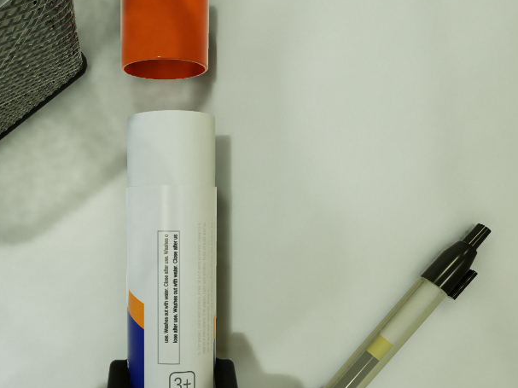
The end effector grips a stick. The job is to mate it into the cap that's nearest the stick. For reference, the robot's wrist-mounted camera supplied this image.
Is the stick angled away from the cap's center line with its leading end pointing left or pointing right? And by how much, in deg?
0°
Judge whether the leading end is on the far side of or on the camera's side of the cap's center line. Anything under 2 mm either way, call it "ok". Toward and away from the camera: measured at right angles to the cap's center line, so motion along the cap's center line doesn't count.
Camera's side
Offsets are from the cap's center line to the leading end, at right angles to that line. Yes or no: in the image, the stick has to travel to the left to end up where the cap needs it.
Yes
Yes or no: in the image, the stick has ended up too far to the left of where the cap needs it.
No
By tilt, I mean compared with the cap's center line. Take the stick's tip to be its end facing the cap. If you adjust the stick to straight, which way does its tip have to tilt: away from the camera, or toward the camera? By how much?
Toward the camera, 2 degrees
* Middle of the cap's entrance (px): (164, 70)
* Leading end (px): (171, 119)
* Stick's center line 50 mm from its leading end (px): (171, 294)
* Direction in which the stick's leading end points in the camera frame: [0.00, -1.00, -0.05]
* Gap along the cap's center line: 17.8 mm
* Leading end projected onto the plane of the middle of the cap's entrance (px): (171, 54)
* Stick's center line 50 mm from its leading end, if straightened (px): (169, 293)
